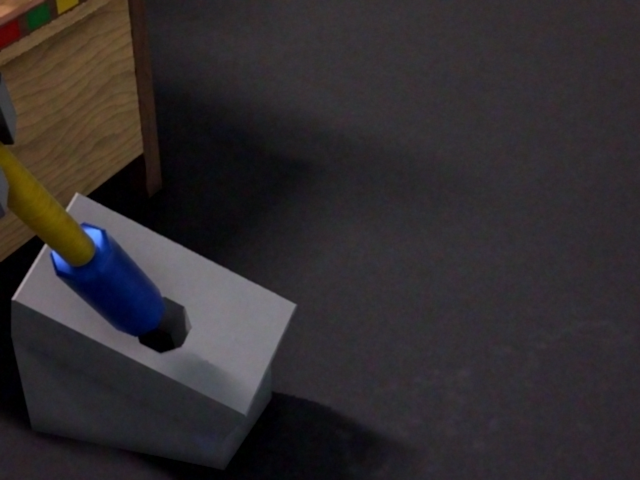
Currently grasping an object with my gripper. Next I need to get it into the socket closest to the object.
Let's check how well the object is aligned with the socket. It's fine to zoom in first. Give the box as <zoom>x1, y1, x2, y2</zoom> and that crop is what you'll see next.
<zoom>0, 180, 280, 460</zoom>
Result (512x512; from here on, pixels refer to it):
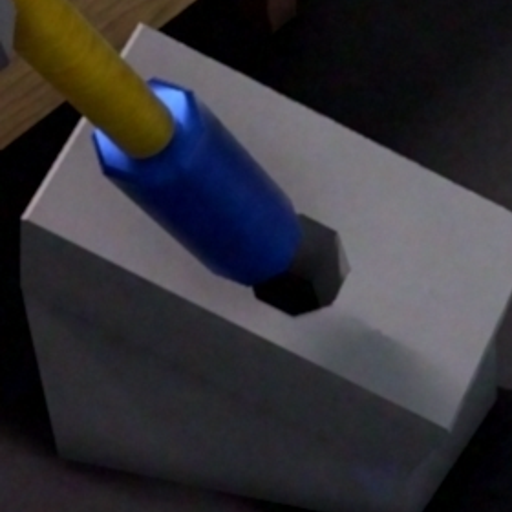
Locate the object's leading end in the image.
(255, 239)
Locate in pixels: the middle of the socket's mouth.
(297, 264)
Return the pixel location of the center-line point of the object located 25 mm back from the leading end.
(193, 177)
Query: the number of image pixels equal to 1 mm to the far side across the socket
6.3
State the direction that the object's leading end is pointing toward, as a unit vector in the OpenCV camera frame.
[0.18, 0.39, 0.90]
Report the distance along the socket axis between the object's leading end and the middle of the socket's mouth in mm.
16 mm
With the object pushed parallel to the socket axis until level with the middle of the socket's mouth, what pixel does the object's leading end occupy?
(243, 270)
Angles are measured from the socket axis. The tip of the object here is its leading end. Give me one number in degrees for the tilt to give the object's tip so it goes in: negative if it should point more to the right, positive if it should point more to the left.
+25°
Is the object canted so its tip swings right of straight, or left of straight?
Right
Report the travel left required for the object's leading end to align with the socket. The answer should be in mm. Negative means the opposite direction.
-7
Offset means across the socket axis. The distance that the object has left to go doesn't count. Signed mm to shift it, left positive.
-7 mm
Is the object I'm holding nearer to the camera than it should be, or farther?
It's nearer than it should be.
